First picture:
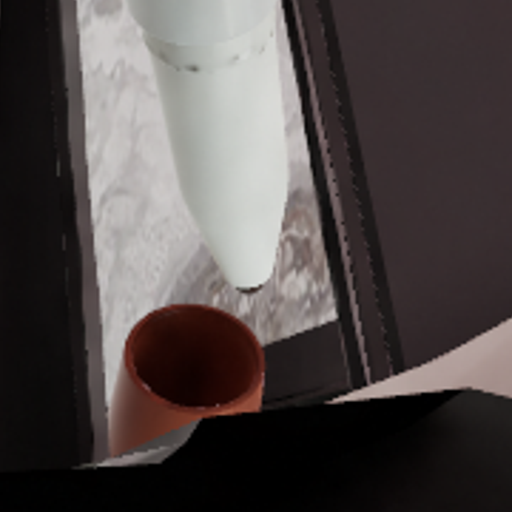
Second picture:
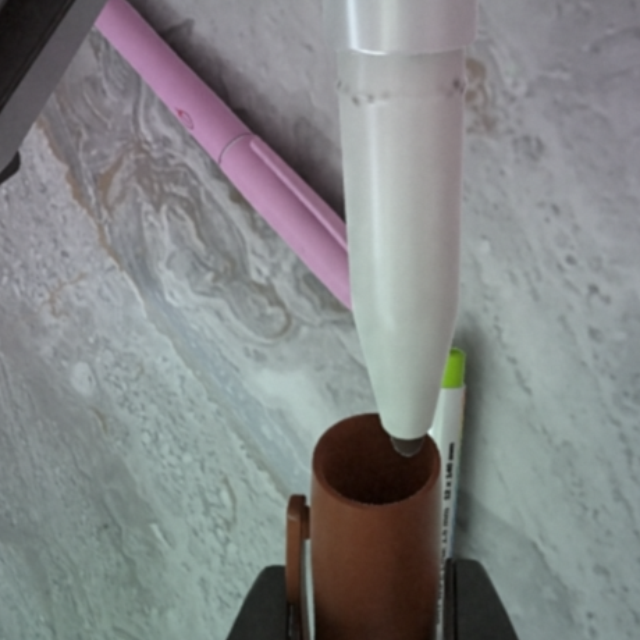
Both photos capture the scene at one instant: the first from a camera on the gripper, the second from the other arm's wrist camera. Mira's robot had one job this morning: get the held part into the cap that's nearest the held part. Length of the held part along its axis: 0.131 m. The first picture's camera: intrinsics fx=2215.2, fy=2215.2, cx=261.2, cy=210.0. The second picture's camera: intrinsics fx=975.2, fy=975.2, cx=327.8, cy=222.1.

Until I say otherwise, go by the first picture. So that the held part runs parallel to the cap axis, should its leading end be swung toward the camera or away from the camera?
toward
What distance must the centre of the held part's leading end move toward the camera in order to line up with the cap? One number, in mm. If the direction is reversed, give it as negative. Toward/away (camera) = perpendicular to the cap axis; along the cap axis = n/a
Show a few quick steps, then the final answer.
The first picture: leading end at [251, 289], cap at [194, 356]
The second picture: leading end at [408, 453], cap at [376, 458]
Let g be the gap along the axis, d the offset away from the first picture's camera, and s the offset to the right in the first picture
s ≈ 3.1 mm
In the first picture it looks 5.7 mm out along the axis: 0.64 g + 0.77 d - 0.01 s = 5.7
In the second picture it looks 0.4 mm out along the axis: 0.67 g - 0.2 d - 0.71 s = 0.4
Solving: g = 4.9 mm, d = 3.4 mm
So: 3.4
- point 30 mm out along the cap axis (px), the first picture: [251, 68]
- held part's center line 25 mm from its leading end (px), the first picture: [214, 60]
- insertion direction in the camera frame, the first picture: [-0.14, 0.67, 0.72]
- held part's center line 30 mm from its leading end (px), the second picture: [400, 64]
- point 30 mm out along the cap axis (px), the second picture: [378, 141]
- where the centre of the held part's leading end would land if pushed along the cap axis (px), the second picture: [406, 496]
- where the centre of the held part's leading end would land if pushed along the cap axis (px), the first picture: [242, 331]
